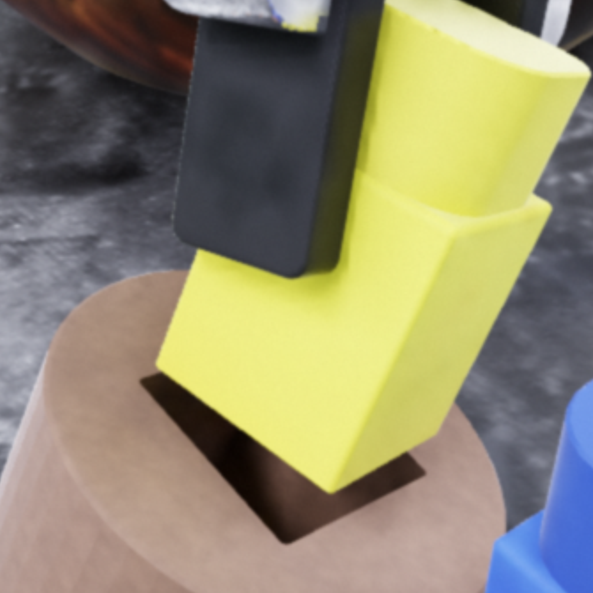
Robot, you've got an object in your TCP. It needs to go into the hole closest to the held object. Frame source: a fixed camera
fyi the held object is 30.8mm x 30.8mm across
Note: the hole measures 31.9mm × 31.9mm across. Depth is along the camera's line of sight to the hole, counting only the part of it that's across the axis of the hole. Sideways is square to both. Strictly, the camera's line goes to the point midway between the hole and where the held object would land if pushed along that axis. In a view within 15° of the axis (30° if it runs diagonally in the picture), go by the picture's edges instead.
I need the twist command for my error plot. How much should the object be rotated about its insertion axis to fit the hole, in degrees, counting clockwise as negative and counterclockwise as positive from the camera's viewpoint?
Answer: -6°

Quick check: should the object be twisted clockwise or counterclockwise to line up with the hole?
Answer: clockwise

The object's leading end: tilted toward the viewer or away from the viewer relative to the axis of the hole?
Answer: Toward

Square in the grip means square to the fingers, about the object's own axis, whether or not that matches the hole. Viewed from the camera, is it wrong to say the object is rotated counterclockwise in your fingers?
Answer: No

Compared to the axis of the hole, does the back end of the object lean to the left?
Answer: Yes

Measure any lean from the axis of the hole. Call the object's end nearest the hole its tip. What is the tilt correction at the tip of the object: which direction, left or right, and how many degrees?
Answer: Left, 5°

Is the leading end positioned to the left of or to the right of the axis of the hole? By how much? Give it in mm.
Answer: 0 mm

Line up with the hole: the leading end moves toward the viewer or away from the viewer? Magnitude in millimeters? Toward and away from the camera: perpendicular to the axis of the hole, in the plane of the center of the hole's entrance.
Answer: 0 mm
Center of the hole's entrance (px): (286, 428)
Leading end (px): (300, 401)
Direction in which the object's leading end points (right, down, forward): [-0.34, 0.83, 0.44]
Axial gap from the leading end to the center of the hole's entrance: 5 mm
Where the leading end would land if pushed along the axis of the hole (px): (286, 426)
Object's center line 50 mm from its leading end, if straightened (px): (471, 99)
